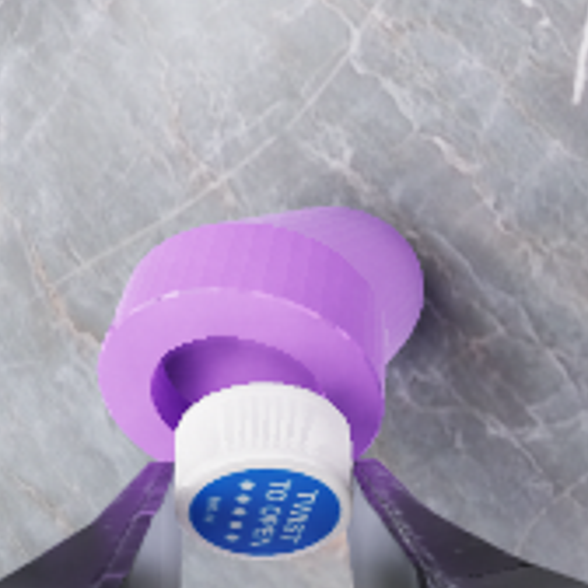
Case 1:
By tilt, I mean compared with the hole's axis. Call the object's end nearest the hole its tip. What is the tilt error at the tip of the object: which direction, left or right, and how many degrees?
Left, 9°

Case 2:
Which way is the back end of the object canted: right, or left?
It's canted right.

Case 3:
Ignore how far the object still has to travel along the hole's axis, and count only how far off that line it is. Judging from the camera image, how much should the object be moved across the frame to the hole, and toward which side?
5.9 mm toward the left
